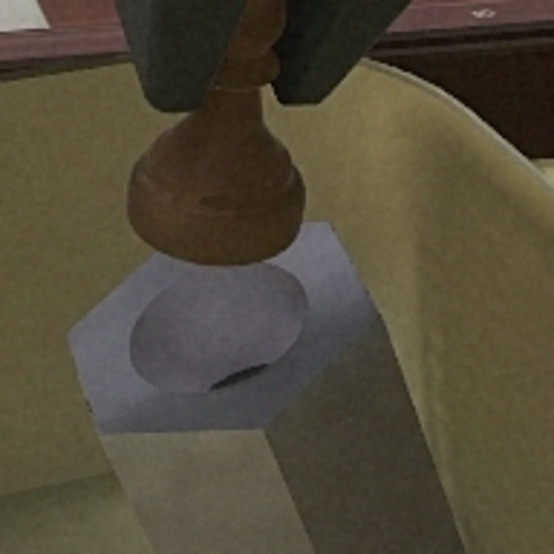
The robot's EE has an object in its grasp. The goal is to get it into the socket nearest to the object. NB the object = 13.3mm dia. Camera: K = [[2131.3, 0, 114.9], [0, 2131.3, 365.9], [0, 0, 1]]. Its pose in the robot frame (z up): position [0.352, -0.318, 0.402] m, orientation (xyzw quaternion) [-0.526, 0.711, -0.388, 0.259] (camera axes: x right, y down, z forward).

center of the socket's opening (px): (217, 324)
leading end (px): (213, 219)
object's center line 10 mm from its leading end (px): (225, 103)
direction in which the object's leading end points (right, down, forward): [-0.06, 0.80, 0.60]
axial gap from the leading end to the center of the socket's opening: 16 mm
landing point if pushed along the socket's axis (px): (276, 373)
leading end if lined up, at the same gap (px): (153, 174)
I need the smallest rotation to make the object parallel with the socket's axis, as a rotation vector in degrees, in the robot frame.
[-23, 3, -1]
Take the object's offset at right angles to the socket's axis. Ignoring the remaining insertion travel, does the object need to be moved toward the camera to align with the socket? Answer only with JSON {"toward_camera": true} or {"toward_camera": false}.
{"toward_camera": false}
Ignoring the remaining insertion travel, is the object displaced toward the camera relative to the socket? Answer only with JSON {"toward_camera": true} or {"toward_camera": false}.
{"toward_camera": true}
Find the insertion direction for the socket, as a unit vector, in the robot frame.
[0.00, -0.39, -0.92]
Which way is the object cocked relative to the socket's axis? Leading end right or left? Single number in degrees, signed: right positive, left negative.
-23.4
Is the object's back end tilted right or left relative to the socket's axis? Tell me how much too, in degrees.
23.4° right
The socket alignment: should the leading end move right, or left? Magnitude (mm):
3 mm left
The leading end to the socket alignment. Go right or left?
left
